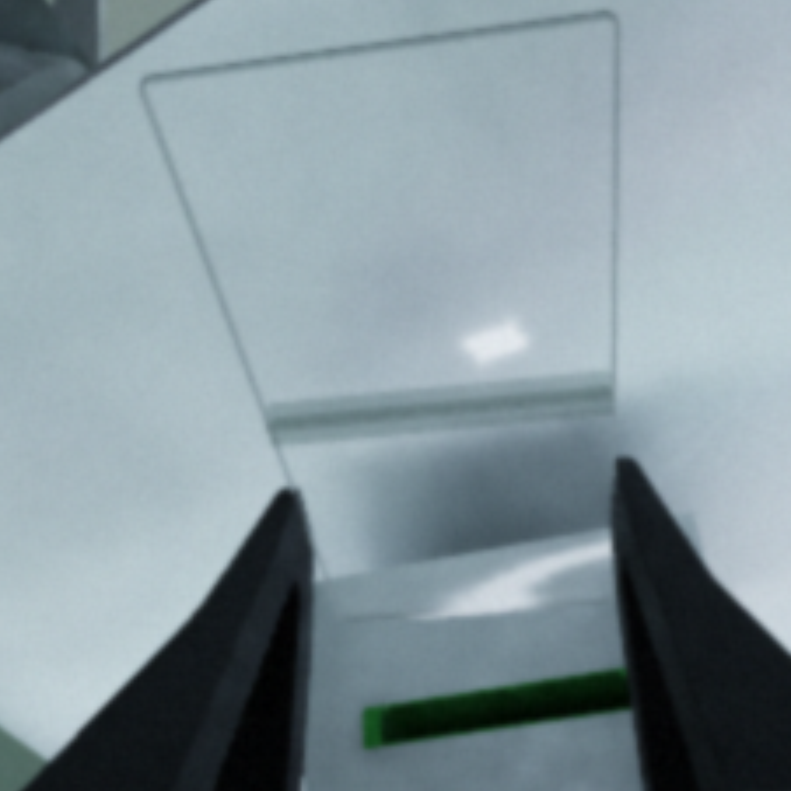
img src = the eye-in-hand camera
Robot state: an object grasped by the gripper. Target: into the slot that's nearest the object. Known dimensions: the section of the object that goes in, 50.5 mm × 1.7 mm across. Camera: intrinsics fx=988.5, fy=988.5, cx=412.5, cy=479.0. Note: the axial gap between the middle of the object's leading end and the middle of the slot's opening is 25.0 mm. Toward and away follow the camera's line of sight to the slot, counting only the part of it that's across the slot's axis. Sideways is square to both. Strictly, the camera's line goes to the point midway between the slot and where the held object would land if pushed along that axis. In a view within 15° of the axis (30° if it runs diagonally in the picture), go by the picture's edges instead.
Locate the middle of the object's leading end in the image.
(474, 611)
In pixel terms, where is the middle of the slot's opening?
(515, 705)
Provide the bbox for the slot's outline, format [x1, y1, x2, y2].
[379, 665, 661, 744]
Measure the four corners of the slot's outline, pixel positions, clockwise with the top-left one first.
(379, 708), (653, 665), (661, 702), (381, 744)
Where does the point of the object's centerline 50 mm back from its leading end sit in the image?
(441, 428)
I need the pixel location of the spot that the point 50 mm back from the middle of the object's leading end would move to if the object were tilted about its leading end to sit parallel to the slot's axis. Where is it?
(402, 481)
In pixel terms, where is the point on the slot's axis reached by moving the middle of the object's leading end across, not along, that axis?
(491, 664)
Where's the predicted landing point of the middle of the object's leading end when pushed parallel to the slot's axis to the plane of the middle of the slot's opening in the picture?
(499, 656)
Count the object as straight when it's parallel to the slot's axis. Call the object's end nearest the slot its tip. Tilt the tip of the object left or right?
Right
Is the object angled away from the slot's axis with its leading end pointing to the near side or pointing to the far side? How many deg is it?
Near side, 6°
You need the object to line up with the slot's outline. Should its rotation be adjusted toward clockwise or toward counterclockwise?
It should be adjusted toward counterclockwise.
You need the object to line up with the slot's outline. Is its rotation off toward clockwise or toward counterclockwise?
It's off toward clockwise.
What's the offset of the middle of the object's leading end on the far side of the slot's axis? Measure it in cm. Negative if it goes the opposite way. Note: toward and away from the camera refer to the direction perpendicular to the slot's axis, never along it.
1.1
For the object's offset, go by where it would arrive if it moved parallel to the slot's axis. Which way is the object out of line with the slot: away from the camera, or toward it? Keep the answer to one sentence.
It is out of line away from the camera.
